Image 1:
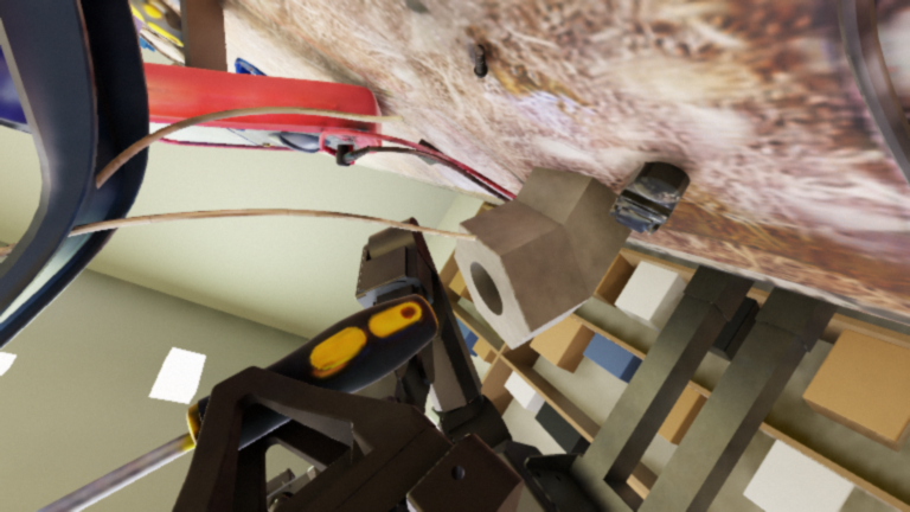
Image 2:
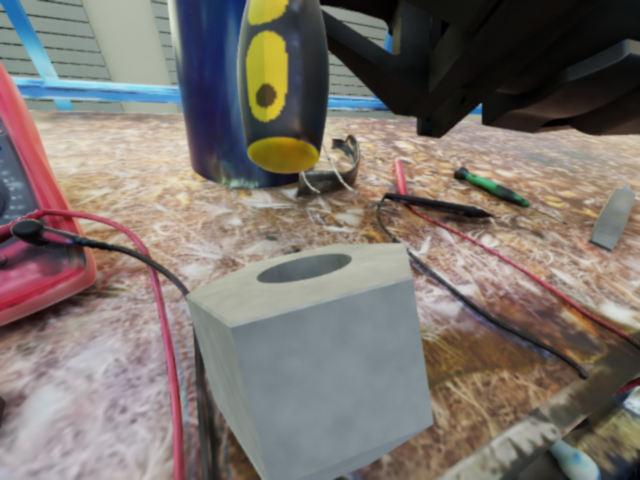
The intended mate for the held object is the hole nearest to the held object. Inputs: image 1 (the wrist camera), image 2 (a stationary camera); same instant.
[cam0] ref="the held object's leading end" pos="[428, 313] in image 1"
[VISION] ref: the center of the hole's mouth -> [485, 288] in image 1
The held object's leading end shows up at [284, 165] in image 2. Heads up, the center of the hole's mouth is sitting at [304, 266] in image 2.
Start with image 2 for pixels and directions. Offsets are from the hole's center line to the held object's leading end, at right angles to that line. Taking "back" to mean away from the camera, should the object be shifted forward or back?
forward
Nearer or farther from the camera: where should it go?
nearer
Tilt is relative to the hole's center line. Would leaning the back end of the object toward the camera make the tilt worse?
No
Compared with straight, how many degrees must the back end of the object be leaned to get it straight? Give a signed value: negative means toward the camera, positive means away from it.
-13°
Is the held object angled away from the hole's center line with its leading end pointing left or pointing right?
left
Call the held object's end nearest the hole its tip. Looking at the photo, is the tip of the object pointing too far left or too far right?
It's pointing too far left.
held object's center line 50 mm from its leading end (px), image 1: [334, 363]
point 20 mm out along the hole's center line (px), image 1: [454, 304]
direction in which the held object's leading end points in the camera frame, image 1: [0.77, -0.34, 0.54]
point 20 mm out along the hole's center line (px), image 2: [293, 208]
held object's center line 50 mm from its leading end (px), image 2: [285, 34]
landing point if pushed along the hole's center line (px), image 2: [304, 264]
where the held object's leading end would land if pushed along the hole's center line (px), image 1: [485, 284]
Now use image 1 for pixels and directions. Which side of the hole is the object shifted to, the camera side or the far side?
The camera side, 2.8 mm.
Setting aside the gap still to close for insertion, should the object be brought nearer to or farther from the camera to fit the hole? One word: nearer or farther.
farther
